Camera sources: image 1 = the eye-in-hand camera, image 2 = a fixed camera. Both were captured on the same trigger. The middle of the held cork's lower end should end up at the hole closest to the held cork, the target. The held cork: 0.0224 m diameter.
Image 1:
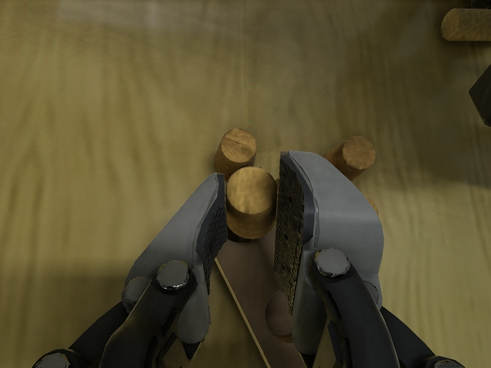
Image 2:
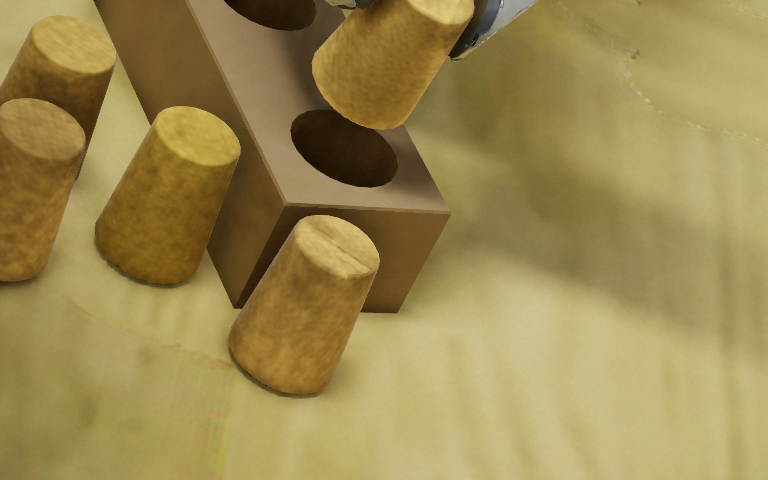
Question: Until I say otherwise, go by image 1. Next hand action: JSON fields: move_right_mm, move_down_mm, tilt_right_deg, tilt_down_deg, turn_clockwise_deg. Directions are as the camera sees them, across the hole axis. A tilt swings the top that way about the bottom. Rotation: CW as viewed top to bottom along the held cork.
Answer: {"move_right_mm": -2.7, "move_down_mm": -0.3, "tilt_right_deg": 7, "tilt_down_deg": 7, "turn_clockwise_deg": 0}
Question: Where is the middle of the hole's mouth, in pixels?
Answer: (240, 217)
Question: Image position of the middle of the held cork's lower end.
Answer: (250, 213)
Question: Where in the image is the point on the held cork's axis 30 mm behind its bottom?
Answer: (251, 189)
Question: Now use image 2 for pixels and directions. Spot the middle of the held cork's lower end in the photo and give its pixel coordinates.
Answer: (359, 87)
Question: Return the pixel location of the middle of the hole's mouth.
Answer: (344, 148)
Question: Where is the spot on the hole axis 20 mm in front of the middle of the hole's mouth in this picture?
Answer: (382, 73)
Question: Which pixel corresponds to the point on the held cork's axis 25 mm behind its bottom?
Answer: (422, 6)
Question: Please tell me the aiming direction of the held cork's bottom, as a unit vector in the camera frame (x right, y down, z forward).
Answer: [-0.49, 0.59, 0.64]
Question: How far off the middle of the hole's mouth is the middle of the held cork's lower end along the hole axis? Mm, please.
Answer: 14.8 mm
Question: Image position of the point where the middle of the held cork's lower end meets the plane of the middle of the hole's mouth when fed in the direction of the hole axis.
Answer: (332, 142)
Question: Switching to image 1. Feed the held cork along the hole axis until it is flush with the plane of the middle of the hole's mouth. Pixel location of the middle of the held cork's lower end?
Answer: (246, 217)
